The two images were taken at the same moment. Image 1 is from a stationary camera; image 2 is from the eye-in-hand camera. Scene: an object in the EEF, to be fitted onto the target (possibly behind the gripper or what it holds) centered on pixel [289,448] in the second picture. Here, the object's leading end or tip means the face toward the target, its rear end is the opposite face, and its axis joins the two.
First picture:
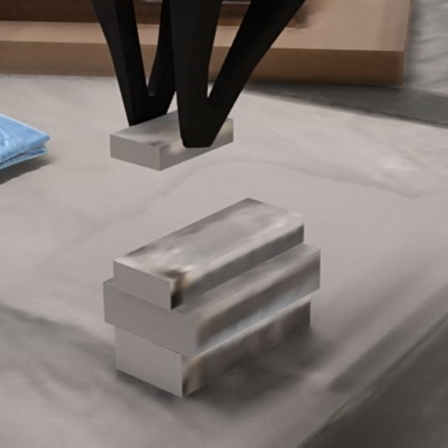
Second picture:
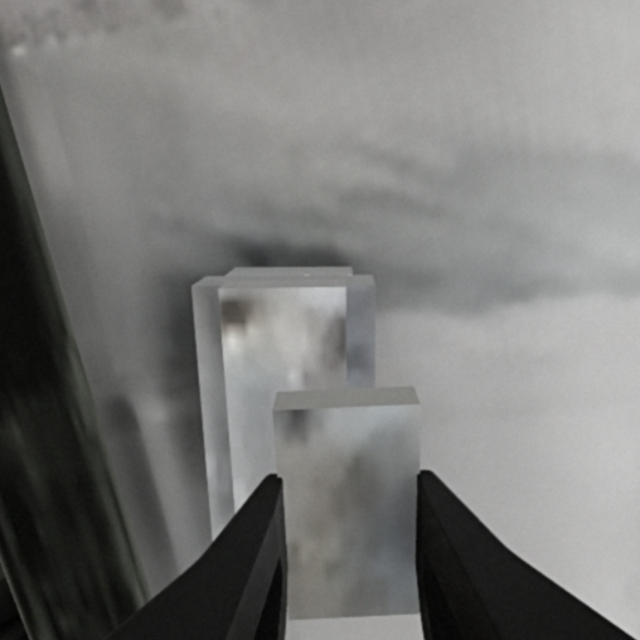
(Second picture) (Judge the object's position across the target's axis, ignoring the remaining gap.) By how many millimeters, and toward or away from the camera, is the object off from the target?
7 mm toward the camera.
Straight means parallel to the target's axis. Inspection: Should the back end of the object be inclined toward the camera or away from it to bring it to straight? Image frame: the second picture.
The back end should be inclined 1.5° toward the camera.
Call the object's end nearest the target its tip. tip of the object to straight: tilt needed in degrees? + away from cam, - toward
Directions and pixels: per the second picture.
+1.5°
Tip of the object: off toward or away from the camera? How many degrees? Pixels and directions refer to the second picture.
Toward, 1.5°
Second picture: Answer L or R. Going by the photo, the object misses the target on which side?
R
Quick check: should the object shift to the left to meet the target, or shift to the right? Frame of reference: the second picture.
It should shift to the left.
